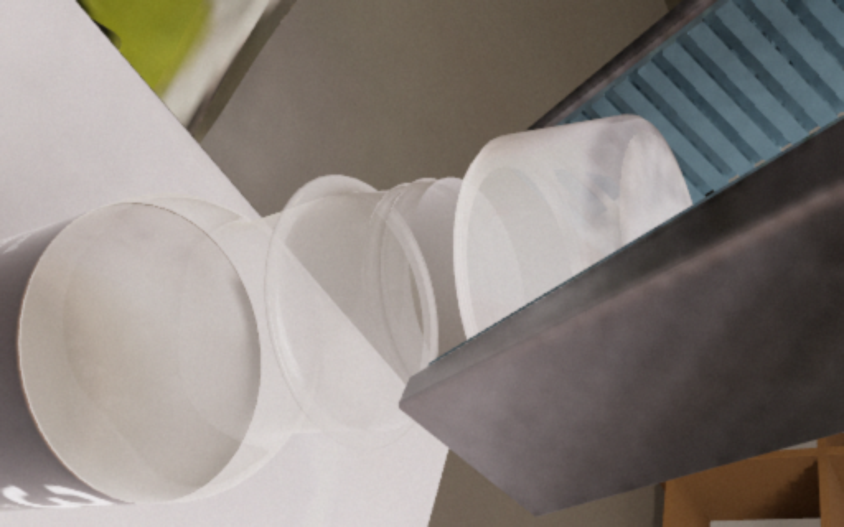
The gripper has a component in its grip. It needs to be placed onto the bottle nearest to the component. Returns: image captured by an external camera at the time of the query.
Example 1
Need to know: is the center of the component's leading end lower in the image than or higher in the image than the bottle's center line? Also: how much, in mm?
1.0 mm lower

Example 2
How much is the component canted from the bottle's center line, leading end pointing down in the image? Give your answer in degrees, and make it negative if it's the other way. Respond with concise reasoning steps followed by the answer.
Leading end at (527, 286)
10 mm back along its center line: (594, 275)
If it were straight, that would be at (594, 273)
The difference has a component of 1.9 px down in the image
At about 7.47 px/mm, that's 1.9 / 7.47 = 0.3 mm
Its back end leans asin(0.3 / 10) = 2° that way, so its leading end points up in the image
=> -2

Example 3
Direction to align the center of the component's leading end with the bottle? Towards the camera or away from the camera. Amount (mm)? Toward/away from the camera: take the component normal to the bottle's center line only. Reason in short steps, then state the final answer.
Leading end at (527, 286), bottle at (454, 292)
Gap along the axis ≈ 9.6 mm
Pushed straight on, it lands at (468, 297)
Its miss has a component of 12.4 px away from the camera
Scale that way ≈ 3.43 px/mm
Offset = 12.4 / 3.43 = 3.6 mm
=> 3.6 mm towards

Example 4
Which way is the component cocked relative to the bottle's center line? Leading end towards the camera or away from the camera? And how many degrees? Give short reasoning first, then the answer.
If it were straight, the component would be seen about 65° from end-on
It's seen about 65° from end-on
Its back end leans 65 - 65 = 0°
=> 0°

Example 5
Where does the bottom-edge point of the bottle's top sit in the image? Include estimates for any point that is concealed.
(477, 409)

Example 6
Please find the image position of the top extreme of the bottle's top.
(432, 176)

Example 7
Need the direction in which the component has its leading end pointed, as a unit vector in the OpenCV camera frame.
[-0.84, 0.15, 0.52]

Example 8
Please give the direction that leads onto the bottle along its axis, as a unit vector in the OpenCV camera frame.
[-0.83, 0.18, 0.52]

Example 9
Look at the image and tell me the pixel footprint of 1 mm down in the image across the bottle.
7.0

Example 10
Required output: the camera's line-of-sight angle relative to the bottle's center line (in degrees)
60

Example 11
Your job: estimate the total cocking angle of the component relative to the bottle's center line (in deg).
1
